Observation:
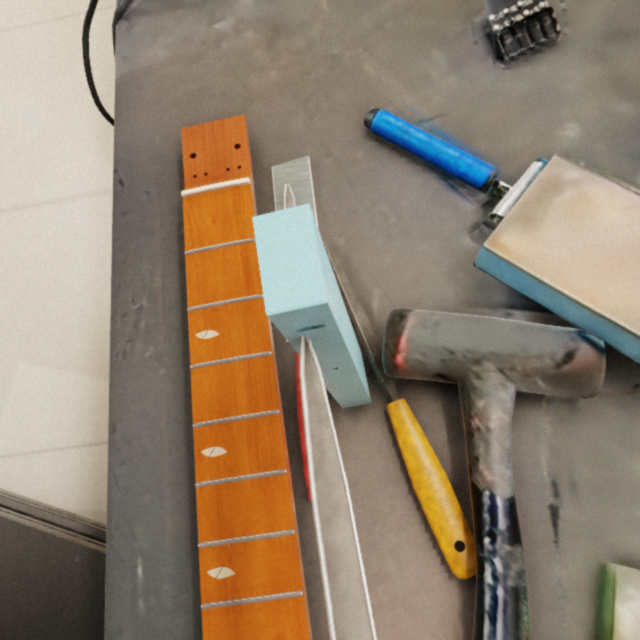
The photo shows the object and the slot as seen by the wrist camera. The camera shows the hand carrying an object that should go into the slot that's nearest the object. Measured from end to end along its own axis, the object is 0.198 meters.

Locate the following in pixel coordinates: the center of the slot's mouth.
(310, 328)

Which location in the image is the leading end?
(304, 336)

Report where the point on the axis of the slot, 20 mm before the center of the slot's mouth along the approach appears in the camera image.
(322, 397)

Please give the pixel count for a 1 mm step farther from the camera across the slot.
1.1

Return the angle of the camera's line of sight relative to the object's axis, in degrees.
66°

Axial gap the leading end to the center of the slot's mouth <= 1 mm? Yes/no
Yes

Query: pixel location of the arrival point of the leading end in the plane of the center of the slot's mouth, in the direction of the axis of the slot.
(304, 334)

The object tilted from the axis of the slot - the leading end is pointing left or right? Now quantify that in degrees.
0°

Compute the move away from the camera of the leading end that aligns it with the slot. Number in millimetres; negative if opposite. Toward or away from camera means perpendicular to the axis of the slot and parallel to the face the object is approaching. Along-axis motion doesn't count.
-5

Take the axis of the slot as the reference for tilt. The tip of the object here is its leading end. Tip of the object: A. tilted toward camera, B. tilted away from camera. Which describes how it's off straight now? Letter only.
B

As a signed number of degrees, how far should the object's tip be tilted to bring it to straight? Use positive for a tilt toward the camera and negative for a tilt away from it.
+6°

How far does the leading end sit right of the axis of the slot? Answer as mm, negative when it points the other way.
-2

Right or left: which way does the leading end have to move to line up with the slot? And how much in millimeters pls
Right, 2 mm

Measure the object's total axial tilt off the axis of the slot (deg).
6°
